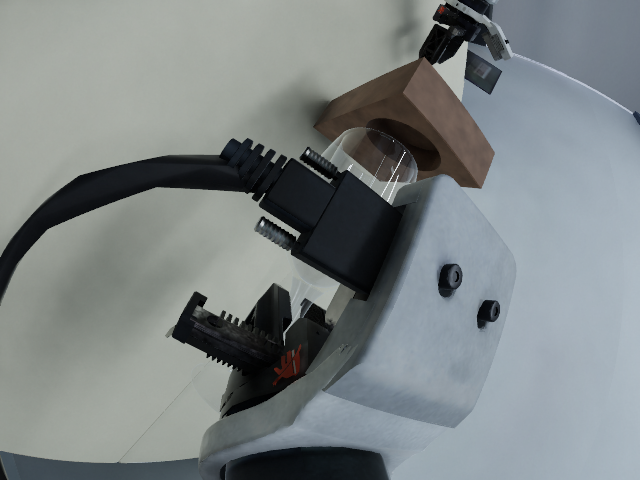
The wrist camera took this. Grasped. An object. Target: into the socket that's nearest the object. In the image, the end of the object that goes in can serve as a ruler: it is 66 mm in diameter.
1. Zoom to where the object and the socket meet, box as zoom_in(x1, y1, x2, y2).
zoom_in(150, 0, 520, 370)
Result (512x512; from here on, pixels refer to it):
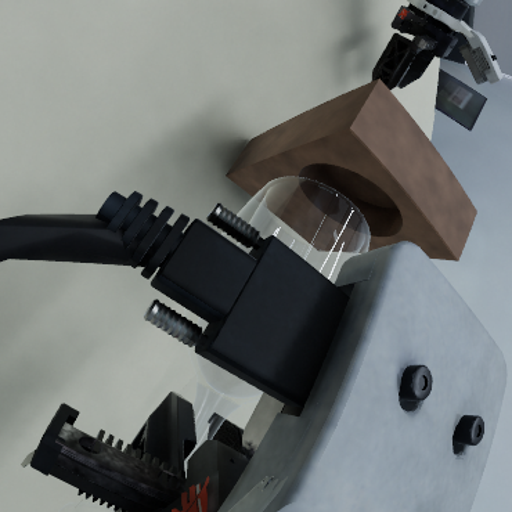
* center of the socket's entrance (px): [349, 202]
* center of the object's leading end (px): [315, 218]
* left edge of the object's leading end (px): [262, 191]
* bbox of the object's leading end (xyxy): [262, 175, 370, 255]
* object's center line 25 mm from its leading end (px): [293, 257]
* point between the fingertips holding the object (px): [194, 408]
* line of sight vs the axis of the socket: 63°
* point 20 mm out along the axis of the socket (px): [334, 228]
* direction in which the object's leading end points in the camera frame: [0.48, -0.85, 0.21]
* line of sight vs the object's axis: 57°
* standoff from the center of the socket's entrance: 34.3 mm
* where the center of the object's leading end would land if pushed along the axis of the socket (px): [344, 167]
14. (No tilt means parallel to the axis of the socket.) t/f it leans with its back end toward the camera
true
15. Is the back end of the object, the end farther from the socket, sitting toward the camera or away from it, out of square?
Toward the camera
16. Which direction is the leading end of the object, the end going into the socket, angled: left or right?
left
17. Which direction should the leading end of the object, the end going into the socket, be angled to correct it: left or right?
right
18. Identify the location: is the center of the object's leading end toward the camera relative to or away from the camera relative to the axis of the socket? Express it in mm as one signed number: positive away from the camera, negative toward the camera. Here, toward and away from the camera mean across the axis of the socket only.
-33.0
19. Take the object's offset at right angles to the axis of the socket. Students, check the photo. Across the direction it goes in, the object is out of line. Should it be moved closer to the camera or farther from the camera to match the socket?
Farther
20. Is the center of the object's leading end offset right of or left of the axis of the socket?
left
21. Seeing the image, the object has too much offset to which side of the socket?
The left
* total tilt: 10°
